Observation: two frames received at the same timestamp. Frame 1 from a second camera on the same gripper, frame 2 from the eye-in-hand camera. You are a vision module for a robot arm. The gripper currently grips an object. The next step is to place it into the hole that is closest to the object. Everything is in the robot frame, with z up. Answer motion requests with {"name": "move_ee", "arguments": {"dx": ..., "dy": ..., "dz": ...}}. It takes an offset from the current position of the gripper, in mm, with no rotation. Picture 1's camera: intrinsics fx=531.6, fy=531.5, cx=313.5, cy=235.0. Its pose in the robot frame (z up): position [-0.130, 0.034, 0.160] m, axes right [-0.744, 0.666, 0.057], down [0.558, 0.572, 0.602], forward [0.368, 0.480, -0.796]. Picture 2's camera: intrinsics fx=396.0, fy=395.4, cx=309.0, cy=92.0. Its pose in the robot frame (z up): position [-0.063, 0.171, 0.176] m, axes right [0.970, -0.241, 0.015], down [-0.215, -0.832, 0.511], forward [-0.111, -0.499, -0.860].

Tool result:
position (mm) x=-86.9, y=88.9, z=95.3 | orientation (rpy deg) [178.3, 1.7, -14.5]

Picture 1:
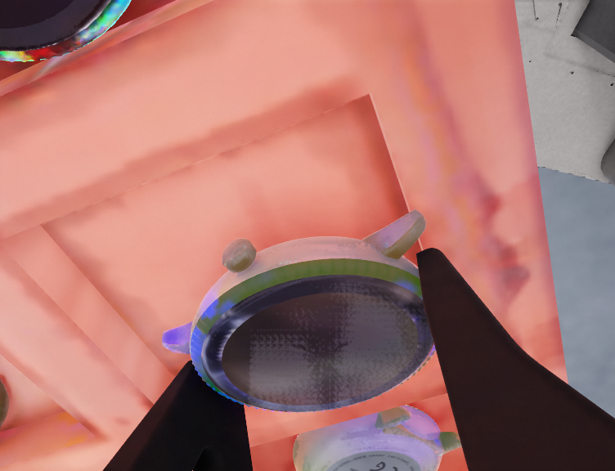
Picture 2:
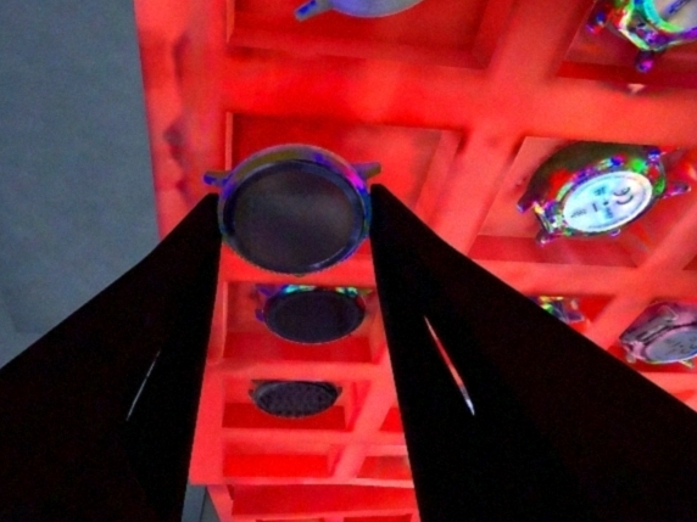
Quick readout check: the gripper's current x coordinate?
-86.9 mm
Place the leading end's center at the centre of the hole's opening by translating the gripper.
{"name": "move_ee", "arguments": {"dx": 10.1, "dy": -7.4, "dz": -5.6}}
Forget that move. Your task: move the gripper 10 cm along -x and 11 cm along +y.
{"name": "move_ee", "arguments": {"dx": -100.0, "dy": 110.0, "dz": 0.0}}
